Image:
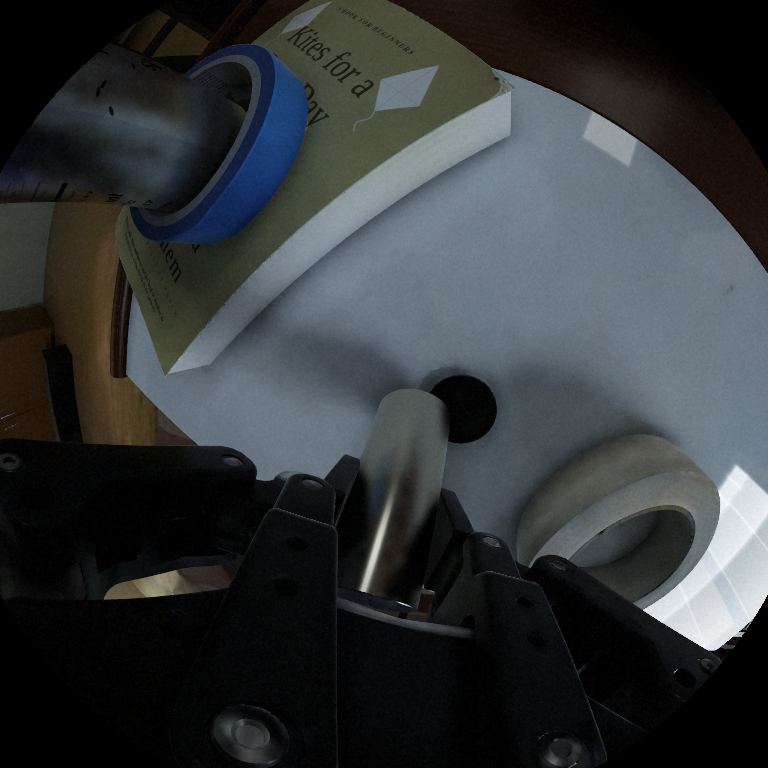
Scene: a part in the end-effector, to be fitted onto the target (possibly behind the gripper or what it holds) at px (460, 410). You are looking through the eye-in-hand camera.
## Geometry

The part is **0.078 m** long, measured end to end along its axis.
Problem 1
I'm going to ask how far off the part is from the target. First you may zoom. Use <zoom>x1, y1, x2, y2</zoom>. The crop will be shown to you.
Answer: <zoom>270, 340, 590, 660</zoom>
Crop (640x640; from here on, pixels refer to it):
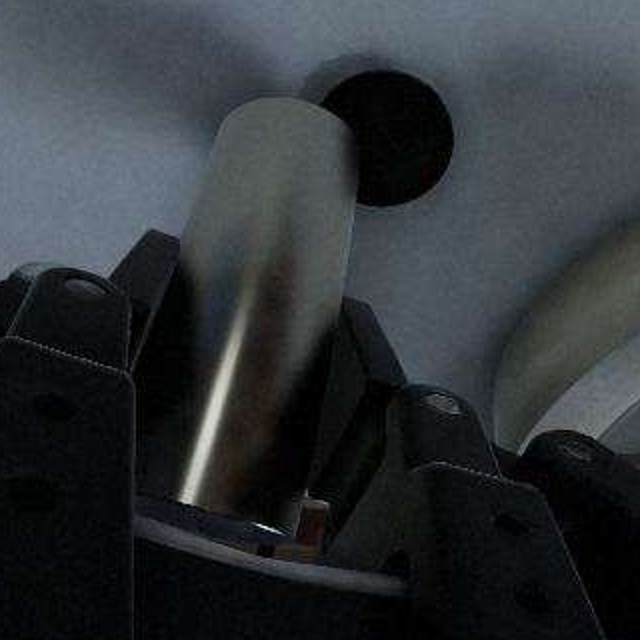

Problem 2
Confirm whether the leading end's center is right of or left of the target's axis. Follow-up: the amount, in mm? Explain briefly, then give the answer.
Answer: Leading end at (288, 152), target at (381, 141)
Gap along the axis ≈ 8.8 mm
Pushed straight on, it lands at (295, 138)
Its miss has a component of 83.3 px left
Scale that way ≈ 4.39 px/mm
Offset = 83.3 / 4.39 = 19.0 mm
Answer: Left, 19.0 mm

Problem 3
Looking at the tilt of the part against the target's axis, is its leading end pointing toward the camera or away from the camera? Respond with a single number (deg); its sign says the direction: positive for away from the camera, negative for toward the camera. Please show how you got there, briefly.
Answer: If it were straight, the part would be seen about 24° from end-on
It's seen about 48° from end-on
Its tail end leans 48 - 24 = 24° away from the camera, so its leading end points toward the camera
Answer: -24

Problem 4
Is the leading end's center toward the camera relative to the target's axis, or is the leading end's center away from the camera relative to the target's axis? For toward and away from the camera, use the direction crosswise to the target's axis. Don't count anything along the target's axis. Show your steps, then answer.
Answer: Leading end at (288, 152), target at (381, 141)
Gap along the axis ≈ 8.8 mm
Pushed straight on, it lands at (295, 138)
Its miss has a component of 21.4 px away from the camera
Scale that way ≈ 4.11 px/mm
Offset = 21.4 / 4.11 = 5.2 mm
Answer: Away
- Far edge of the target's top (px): (360, 204)
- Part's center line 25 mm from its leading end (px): (265, 246)
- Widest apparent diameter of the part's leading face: 145 px
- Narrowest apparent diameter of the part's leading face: 99 px
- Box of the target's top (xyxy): [309, 70, 453, 207]
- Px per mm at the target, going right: 4.4
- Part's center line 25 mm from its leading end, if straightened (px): (262, 203)
